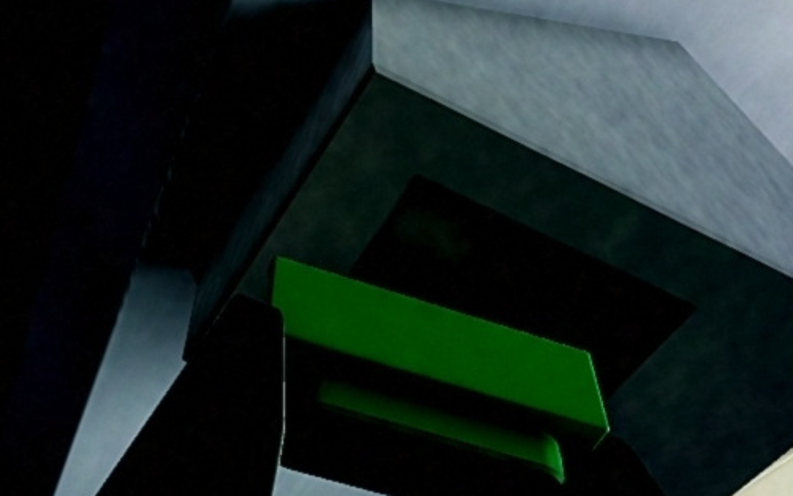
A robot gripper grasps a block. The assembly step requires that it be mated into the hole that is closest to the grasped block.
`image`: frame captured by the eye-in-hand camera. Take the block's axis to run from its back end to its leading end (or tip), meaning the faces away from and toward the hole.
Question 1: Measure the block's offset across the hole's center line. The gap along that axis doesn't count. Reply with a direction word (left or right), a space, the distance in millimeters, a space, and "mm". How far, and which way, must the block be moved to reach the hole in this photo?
right 10.1 mm
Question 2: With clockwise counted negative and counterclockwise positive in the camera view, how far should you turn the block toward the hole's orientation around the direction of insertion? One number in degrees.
-8°
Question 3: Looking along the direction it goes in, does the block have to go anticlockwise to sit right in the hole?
No
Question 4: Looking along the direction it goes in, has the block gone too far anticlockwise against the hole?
Yes
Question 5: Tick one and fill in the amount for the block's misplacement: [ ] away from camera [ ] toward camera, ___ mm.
Toward camera, 7.8 mm
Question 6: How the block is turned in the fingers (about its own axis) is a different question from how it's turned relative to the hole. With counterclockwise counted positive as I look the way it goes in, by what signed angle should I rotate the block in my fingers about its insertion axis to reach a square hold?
-6°
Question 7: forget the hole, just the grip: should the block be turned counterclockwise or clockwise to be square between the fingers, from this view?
clockwise
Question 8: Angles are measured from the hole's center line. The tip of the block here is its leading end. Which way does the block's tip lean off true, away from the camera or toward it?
Toward
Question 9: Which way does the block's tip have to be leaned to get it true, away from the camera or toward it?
Away
